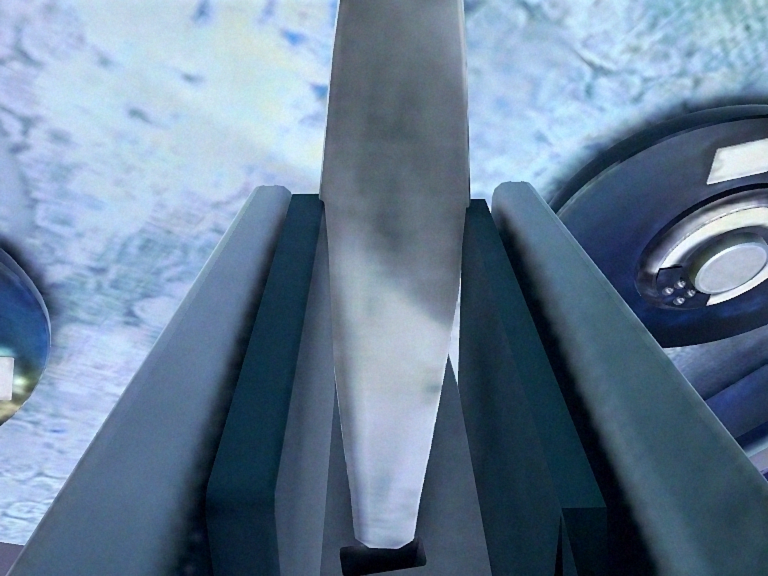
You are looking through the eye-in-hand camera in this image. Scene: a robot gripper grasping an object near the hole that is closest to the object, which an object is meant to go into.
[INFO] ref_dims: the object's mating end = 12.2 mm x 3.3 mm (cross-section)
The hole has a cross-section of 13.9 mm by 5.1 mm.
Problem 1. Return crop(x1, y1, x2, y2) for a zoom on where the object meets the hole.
crop(330, 336, 570, 576)
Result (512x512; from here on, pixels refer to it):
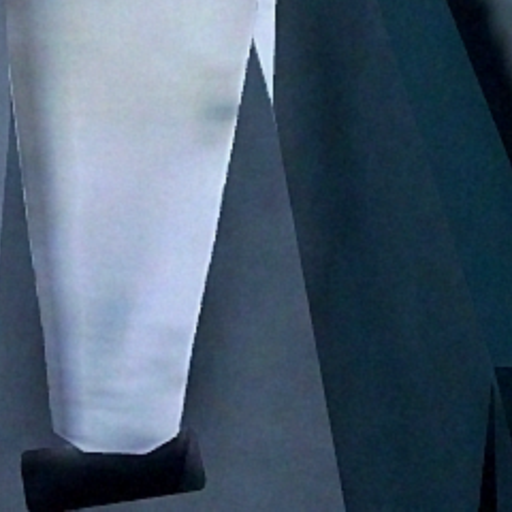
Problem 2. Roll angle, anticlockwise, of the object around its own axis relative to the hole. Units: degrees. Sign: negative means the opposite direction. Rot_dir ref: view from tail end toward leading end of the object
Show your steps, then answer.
Across its leading end, its midline runs from [66, 436] to [164, 439]
Matched to the hole, that would run from [67, 445] to [163, 429]
So it's rolled about 12° clockwise
Answer: -12
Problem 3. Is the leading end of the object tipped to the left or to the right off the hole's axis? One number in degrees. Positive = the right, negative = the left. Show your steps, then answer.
Leading end at [115, 437]
50 mm back along its center line: [127, 47]
If it were straight, that would be at [177, 61]
The difference has a component of 52.0 px to the left
At about 18.54 px/mm, that's 52.0 / 18.54 = 2.8 mm
Its tail end leans asin(2.8 / 50) = 3° that way, so its leading end points to the right
Answer: 3
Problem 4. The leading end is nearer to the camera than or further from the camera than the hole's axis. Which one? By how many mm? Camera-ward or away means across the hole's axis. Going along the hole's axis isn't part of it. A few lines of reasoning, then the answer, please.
Leading end at [115, 437], hole at [112, 470]
Gap along the axis ≈ 2.3 mm
Pushed straight in, it lands at [113, 449]
Its miss has a component of 20.5 px further from the camera
Scale that way ≈ 12.64 px/mm
Offset = 20.5 / 12.64 = 1.6 mm
Answer: further, 1.6 mm
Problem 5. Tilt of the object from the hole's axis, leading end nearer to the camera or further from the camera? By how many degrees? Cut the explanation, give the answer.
0°
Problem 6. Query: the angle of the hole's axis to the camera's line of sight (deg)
22°
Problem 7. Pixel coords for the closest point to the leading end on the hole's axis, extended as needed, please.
[114, 458]
